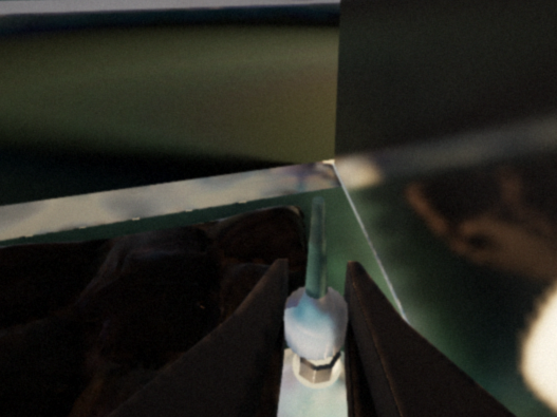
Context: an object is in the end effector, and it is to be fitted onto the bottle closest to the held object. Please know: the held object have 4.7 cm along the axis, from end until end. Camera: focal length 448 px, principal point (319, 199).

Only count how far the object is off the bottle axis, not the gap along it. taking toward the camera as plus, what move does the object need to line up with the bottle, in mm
-2 mm

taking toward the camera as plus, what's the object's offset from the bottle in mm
+2 mm

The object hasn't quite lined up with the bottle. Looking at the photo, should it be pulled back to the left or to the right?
It should be pulled back to the right.

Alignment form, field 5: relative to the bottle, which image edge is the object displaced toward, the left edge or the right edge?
Left edge

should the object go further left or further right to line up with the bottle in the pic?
further right

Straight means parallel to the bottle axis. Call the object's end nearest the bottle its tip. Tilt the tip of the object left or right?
Left
